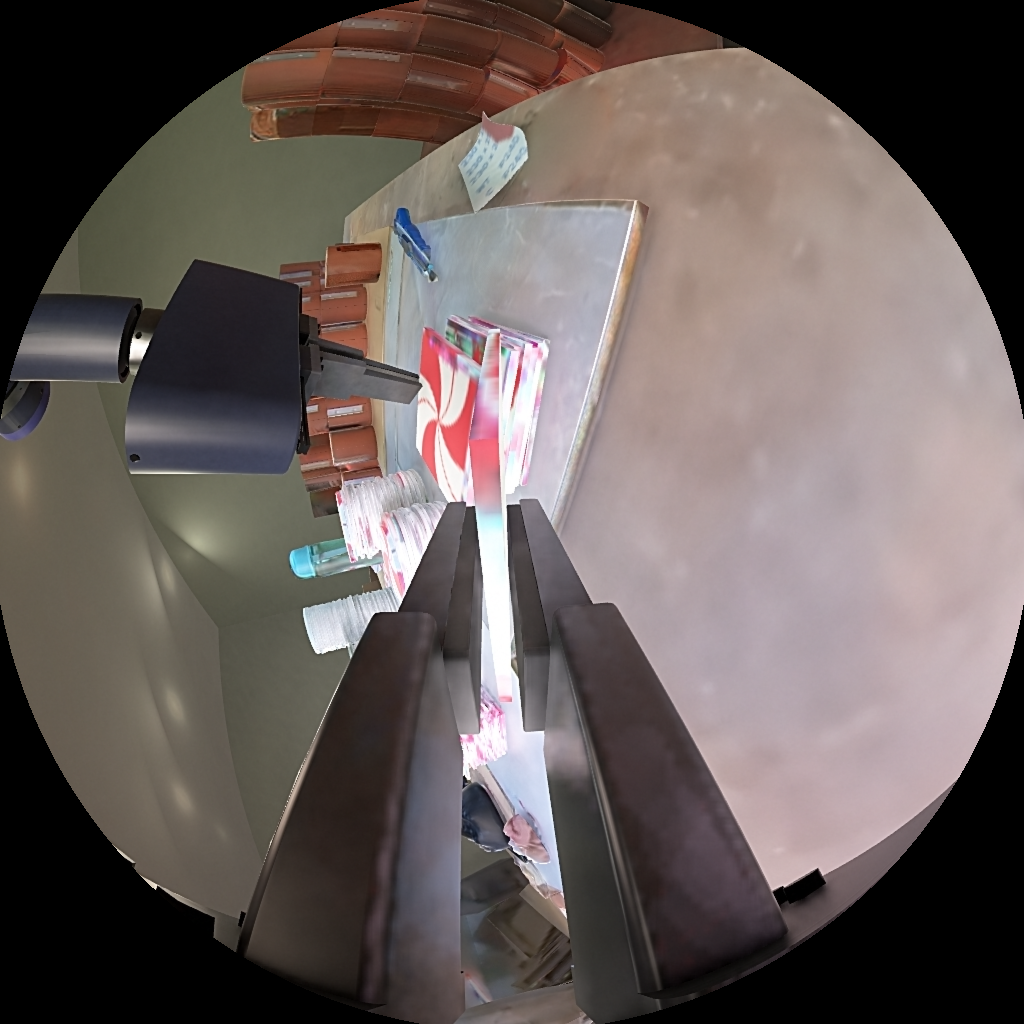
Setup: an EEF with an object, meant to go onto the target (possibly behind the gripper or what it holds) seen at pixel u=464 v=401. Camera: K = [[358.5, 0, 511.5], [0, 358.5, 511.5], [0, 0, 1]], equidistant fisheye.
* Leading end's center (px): (446, 419)
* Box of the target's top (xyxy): [436, 317, 512, 500]
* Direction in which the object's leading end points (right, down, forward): [0.86, -0.20, 0.47]
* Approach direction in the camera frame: [0.86, -0.21, 0.47]
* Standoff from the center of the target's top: 18 mm
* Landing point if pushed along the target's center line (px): (472, 416)
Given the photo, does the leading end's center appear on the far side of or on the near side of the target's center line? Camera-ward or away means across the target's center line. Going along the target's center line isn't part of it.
Near side
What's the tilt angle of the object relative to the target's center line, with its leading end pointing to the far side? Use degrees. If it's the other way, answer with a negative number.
0
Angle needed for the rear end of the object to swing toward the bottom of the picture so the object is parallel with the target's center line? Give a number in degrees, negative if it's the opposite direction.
0
